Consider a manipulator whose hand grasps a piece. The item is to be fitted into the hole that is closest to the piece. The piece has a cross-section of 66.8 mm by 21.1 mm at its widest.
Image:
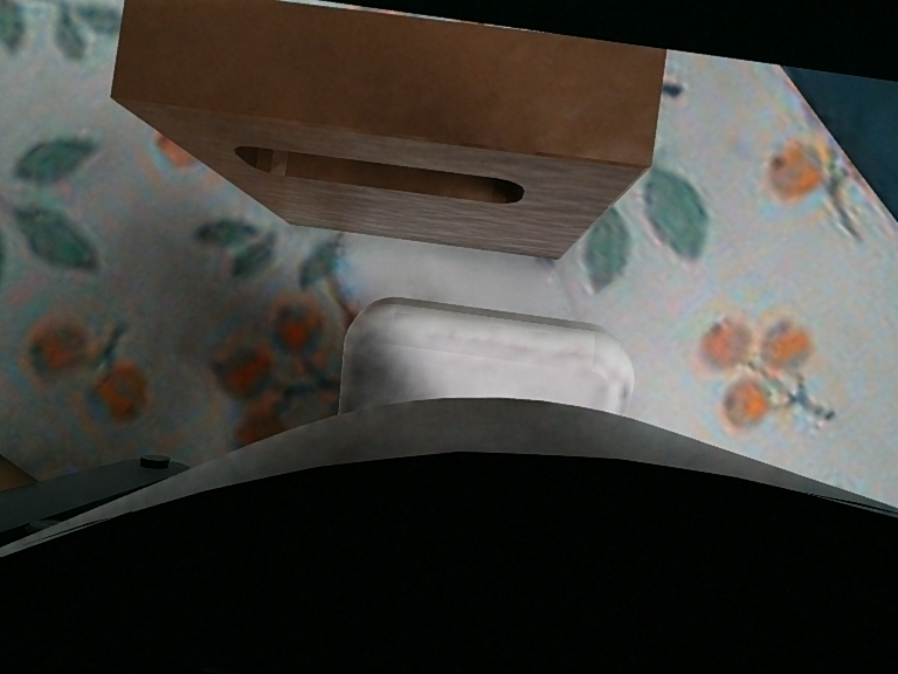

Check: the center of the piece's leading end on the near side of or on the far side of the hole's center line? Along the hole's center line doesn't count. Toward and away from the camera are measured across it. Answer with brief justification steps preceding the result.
Leading end at (496, 313), hole at (381, 176)
Gap along the axis ≈ 30.3 mm
Pushed straight in, it lands at (514, 182)
Its miss has a component of 14.0 px to the near side
Scale that way ≈ 1.07 px/mm
Offset = 14.0 / 1.07 = 13.1 mm
Answer: Near side
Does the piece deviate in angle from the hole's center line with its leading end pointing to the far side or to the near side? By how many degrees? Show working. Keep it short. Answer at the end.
If it were straight, the piece would be seen about 86° from end-on
It's seen about 104° from end-on
Its back end leans 104 - 86 = 18° to the far side, so its leading end points to the near side
Answer: Near side, 18 degrees
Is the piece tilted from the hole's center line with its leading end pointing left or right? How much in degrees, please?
Left, 1 degree
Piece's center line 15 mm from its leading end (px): (487, 374)
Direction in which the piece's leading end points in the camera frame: [0.13, -0.95, -0.29]
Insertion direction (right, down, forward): [0.14, -0.99, 0.02]
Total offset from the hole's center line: 34.3 mm
